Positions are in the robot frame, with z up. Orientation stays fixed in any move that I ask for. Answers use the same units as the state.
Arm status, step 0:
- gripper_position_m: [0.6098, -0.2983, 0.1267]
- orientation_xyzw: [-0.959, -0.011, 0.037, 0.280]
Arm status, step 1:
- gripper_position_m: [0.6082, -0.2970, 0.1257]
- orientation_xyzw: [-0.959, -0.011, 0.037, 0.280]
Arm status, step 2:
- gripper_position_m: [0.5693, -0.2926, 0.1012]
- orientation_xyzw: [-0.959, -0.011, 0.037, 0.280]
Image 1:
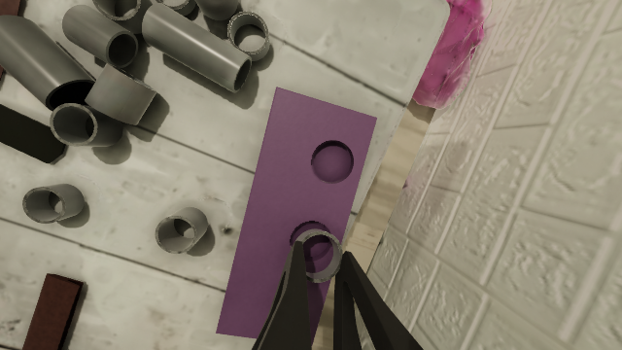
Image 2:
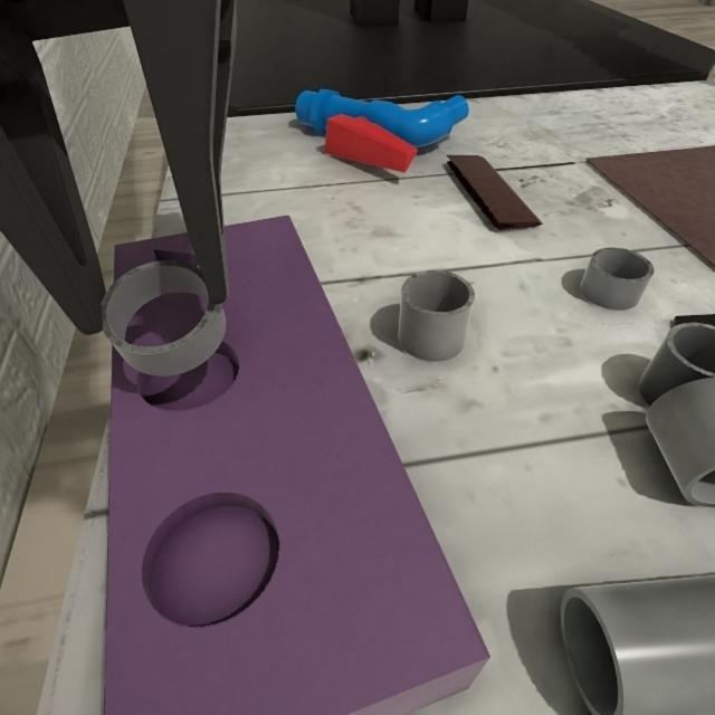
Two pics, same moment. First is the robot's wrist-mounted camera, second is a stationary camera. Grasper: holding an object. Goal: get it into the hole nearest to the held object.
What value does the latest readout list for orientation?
[-0.959, -0.011, 0.037, 0.280]
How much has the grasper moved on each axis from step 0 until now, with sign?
[-0.0405, 0.0057, -0.0255]
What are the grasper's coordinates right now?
[0.5693, -0.2926, 0.1012]
